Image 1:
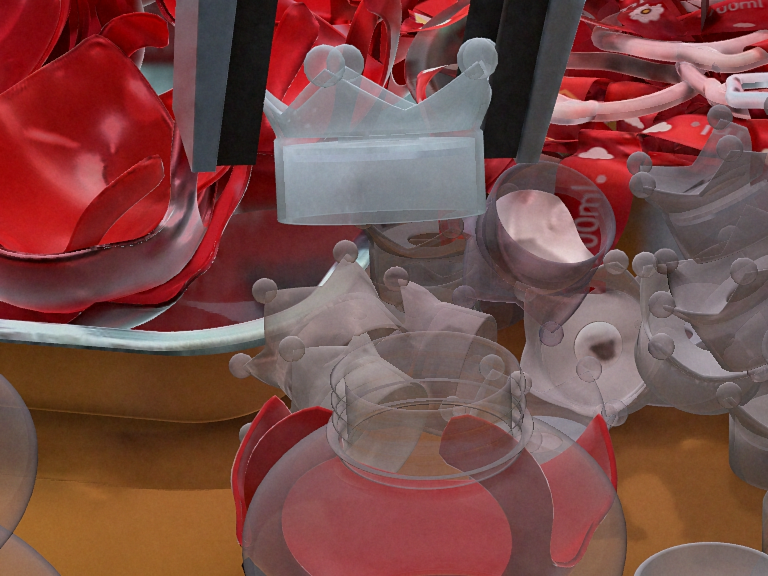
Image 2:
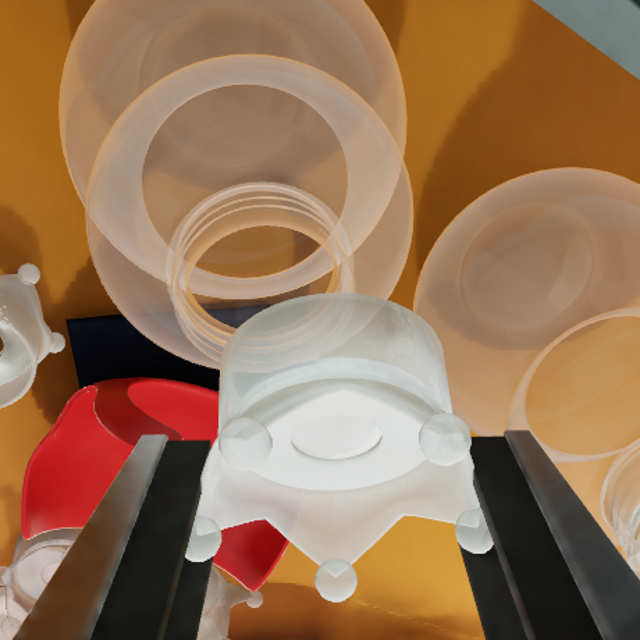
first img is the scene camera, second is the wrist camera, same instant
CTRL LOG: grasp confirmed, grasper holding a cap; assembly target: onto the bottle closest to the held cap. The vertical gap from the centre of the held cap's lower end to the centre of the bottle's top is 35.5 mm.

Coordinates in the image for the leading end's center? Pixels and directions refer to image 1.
[382, 217]
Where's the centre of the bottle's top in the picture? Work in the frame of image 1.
[425, 369]
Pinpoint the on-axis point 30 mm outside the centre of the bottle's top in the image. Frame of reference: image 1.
[419, 227]
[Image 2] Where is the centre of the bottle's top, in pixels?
[267, 300]
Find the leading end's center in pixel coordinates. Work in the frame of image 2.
[332, 368]
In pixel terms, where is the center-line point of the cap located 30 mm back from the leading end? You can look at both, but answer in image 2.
[341, 519]
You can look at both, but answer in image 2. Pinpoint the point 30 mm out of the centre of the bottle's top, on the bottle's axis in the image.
[280, 379]
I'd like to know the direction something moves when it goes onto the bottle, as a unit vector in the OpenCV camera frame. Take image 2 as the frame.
[-0.14, -0.56, 0.82]
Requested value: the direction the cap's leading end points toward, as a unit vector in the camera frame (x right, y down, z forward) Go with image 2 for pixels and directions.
[-0.05, -0.80, 0.60]
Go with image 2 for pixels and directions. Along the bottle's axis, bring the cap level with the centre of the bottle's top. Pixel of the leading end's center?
[308, 274]
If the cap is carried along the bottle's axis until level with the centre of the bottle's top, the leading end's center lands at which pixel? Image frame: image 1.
[390, 388]
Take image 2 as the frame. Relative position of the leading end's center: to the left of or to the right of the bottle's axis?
Right
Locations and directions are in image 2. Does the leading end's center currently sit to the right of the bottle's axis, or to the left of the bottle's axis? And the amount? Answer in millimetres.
Right, 9.3 mm
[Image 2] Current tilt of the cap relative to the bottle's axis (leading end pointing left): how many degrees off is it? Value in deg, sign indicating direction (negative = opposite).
-8
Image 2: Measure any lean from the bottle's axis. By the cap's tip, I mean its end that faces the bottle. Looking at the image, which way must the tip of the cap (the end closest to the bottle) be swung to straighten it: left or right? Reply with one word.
left
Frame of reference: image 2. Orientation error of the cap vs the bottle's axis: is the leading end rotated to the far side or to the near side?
Near side
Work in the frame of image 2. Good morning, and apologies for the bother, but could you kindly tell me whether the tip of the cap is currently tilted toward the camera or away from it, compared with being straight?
Toward
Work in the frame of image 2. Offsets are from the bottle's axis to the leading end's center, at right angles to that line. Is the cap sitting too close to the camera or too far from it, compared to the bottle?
Too close
